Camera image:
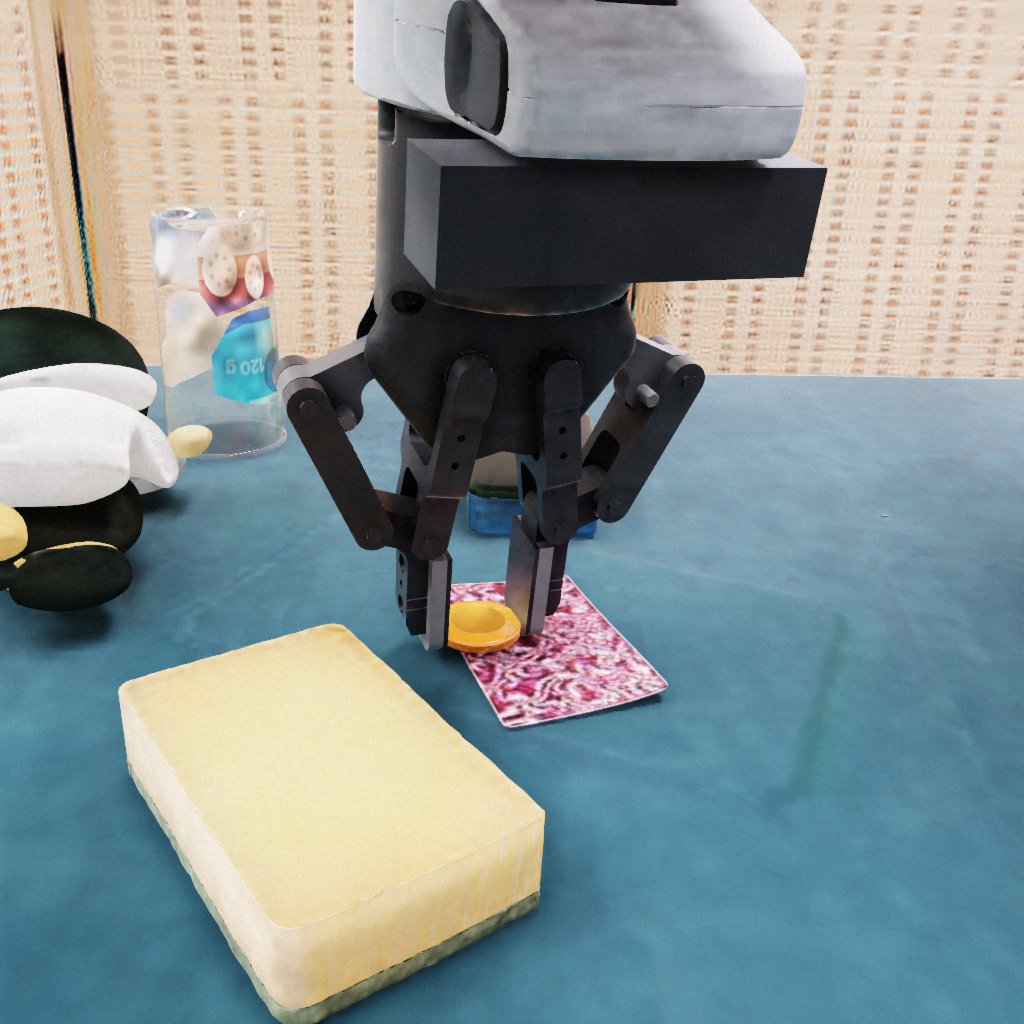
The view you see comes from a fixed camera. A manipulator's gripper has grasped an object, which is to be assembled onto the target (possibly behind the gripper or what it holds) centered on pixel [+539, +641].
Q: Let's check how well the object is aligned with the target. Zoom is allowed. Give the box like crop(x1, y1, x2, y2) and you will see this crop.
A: crop(210, 450, 680, 920)
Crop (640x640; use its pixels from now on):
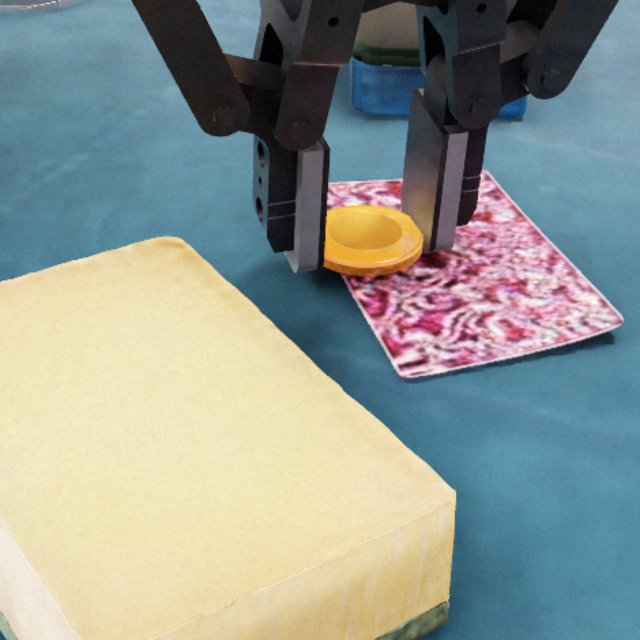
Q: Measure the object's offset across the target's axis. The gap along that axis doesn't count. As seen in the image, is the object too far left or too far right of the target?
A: Too far left
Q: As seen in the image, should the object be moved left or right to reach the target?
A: Right
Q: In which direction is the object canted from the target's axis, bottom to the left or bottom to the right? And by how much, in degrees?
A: Left, 0.8°
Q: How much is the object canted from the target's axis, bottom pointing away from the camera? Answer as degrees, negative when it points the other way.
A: 0.1
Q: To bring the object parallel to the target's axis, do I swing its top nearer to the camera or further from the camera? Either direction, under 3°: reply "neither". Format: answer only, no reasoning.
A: neither
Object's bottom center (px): (364, 248)
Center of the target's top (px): (448, 260)
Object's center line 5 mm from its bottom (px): (365, 231)
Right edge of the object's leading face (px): (422, 251)
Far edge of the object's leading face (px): (367, 220)
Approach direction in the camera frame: [-0.03, 0.91, 0.41]
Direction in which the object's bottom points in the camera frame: [-0.04, 0.91, 0.41]
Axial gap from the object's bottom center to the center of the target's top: 3 mm
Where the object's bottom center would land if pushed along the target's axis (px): (364, 258)
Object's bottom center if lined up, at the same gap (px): (448, 251)
